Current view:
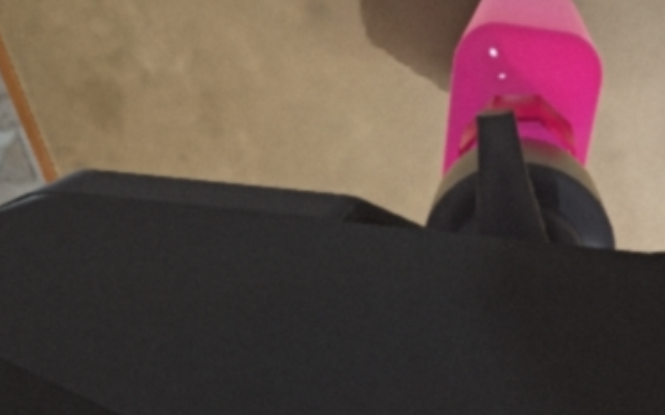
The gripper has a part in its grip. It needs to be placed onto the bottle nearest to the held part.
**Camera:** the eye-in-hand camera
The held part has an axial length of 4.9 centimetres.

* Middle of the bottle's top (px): (517, 173)
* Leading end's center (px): (516, 222)
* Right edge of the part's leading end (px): (602, 225)
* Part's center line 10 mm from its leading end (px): (517, 238)
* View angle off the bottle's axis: 20°
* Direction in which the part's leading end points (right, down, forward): [0.00, -0.38, 0.93]
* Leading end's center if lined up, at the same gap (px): (515, 221)
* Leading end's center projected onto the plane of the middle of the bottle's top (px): (519, 173)
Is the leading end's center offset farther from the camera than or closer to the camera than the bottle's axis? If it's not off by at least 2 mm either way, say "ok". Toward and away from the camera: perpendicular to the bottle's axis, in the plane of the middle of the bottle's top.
ok
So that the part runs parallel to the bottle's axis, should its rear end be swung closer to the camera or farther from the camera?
Farther
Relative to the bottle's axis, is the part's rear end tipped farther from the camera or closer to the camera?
Closer
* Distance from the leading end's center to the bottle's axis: 0.3 mm
